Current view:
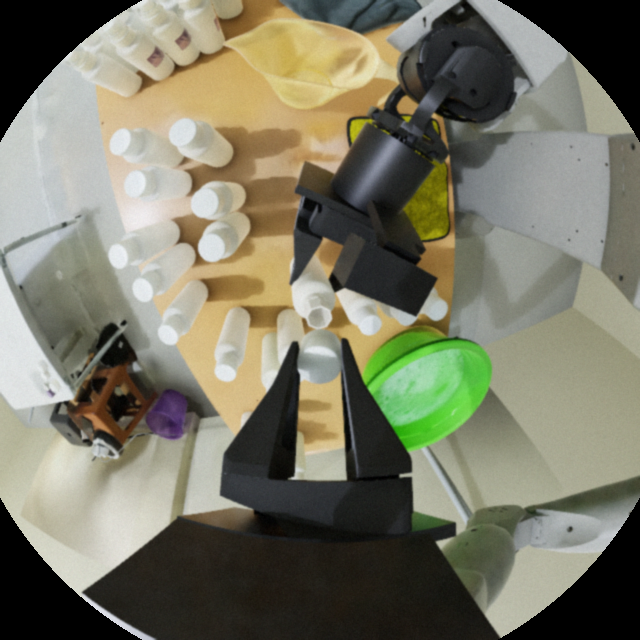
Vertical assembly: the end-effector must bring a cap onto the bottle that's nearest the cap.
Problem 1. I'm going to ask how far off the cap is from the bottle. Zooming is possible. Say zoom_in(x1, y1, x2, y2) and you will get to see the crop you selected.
zoom_in(260, 280, 380, 400)
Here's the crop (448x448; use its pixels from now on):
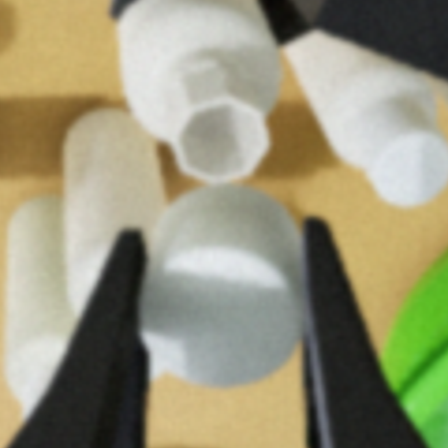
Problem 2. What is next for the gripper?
Tilt the cap's tail end 8° right and 10° to the far side, pivoting on its leading end. Move the cap 4.1 mm right. Then guide it straight on.
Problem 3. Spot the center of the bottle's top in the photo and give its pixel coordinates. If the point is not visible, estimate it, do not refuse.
[221, 141]
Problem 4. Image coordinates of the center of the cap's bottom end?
[226, 250]
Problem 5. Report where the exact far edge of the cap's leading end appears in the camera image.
[242, 313]
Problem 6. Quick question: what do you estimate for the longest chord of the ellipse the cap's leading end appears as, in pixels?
151
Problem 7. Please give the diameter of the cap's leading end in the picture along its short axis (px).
132
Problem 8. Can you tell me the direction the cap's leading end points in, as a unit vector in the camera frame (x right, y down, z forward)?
[0.04, -0.37, 0.93]
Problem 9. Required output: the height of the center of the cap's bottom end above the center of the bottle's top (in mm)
34.7
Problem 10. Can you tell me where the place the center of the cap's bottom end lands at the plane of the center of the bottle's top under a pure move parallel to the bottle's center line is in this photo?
[201, 149]
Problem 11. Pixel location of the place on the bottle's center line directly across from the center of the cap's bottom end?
[250, 242]
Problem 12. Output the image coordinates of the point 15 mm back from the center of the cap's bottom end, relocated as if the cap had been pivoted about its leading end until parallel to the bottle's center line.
[240, 307]
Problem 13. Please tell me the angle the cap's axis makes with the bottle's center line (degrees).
13
